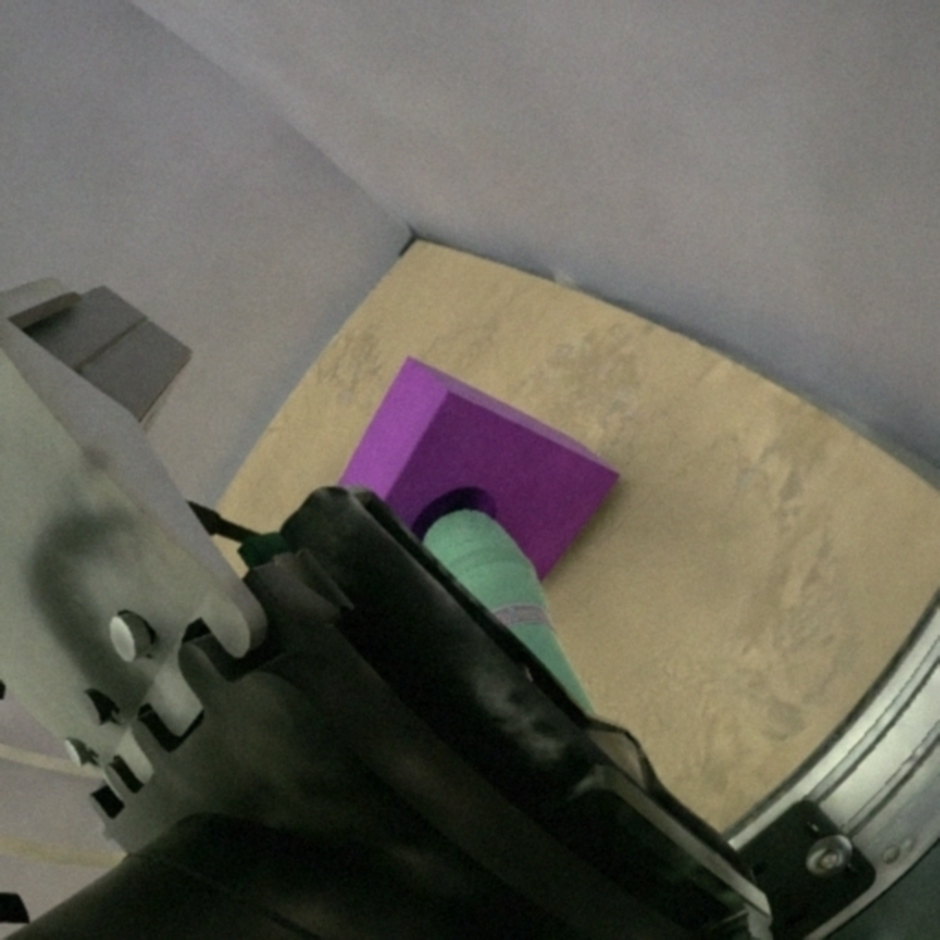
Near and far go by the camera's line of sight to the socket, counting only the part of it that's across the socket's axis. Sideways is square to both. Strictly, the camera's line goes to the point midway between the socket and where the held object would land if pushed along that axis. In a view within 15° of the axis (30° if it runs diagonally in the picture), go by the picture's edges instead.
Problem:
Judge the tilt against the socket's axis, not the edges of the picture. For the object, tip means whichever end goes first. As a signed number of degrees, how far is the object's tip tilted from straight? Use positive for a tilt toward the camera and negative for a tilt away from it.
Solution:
-10°

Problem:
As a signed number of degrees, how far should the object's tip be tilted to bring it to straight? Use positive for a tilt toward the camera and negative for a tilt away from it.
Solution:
+10°

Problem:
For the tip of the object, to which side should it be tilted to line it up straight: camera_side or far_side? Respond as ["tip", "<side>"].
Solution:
["tip", "camera_side"]

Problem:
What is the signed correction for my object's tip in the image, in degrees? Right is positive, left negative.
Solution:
-9°
